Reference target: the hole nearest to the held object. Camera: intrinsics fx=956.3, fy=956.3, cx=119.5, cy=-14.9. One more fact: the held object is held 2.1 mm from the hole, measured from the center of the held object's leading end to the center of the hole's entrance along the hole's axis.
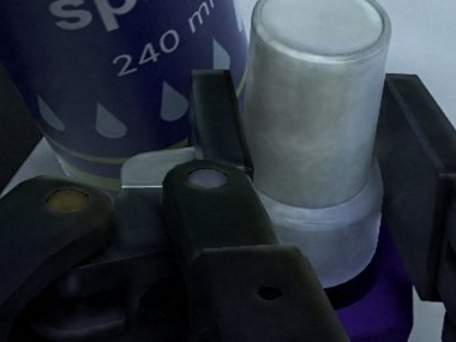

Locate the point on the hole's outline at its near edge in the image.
x=281, y=308
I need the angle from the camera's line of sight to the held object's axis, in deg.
42.7
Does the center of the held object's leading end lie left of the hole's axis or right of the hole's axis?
Left
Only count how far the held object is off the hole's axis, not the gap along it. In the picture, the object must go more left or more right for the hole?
More right
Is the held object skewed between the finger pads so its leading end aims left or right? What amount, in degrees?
1.4° right
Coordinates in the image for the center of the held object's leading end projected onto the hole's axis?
x=299, y=233
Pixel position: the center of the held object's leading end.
x=295, y=226
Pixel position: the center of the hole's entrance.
x=297, y=241
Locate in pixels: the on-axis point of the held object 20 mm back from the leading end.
x=305, y=145
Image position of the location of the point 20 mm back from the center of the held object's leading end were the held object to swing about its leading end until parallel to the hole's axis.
x=313, y=147
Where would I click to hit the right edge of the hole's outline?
x=382, y=265
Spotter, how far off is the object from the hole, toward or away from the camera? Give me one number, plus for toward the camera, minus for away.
-1 mm
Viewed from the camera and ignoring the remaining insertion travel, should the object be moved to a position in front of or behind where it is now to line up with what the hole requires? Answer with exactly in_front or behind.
in_front
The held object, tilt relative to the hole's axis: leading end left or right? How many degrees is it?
3.8° right
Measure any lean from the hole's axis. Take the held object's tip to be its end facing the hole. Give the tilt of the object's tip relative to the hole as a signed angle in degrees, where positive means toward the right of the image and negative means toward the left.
+3.8°
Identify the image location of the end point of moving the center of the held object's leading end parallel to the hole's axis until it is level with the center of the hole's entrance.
x=293, y=234
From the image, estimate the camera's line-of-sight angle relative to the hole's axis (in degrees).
41.8
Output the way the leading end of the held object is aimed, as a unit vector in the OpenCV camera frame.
[0.01, 0.83, 0.56]
